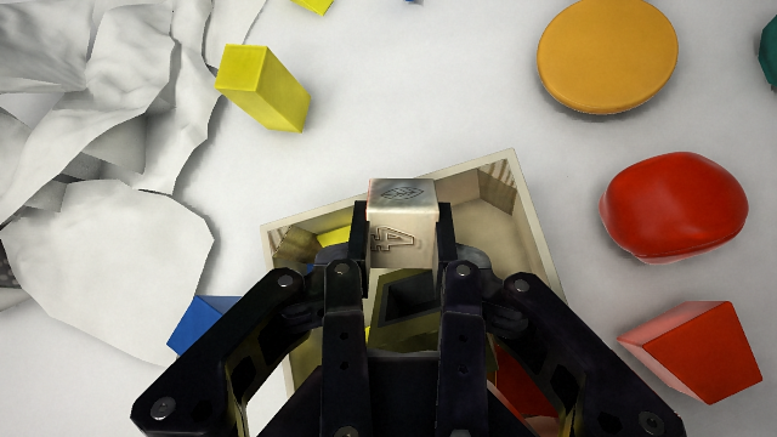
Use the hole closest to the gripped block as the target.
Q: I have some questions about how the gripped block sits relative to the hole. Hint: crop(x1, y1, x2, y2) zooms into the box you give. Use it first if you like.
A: crop(330, 130, 570, 370)
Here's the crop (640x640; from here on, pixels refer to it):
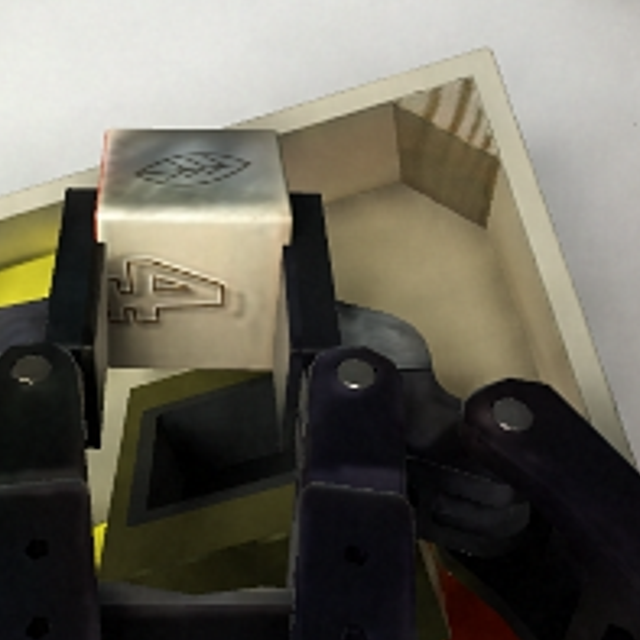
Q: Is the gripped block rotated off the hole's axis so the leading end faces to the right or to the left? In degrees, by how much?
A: Left, 18.2°
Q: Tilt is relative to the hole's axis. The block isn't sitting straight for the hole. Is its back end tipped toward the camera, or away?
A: Toward
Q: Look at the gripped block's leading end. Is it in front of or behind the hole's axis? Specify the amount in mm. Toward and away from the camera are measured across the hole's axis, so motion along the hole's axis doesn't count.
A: In front, 1.5 mm
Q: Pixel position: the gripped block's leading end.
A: [188, 318]
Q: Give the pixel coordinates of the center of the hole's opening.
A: [235, 435]
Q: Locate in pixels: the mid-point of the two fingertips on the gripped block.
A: [192, 233]
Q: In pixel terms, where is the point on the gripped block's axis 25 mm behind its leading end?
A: [191, 193]
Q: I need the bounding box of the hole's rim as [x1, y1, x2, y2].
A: [145, 369, 328, 511]
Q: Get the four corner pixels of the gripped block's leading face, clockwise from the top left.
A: [108, 270], [266, 272], [280, 373], [98, 371]
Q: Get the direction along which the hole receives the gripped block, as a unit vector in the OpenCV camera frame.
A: [0.35, 0.89, 0.31]
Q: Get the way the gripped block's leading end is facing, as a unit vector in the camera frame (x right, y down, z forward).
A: [0.00, 0.85, 0.52]
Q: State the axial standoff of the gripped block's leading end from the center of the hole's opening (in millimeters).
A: 25.6 mm
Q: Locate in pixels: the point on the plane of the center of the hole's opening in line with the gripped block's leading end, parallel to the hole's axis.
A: [236, 440]
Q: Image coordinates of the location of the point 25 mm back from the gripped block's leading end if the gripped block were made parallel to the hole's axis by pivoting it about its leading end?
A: [138, 189]
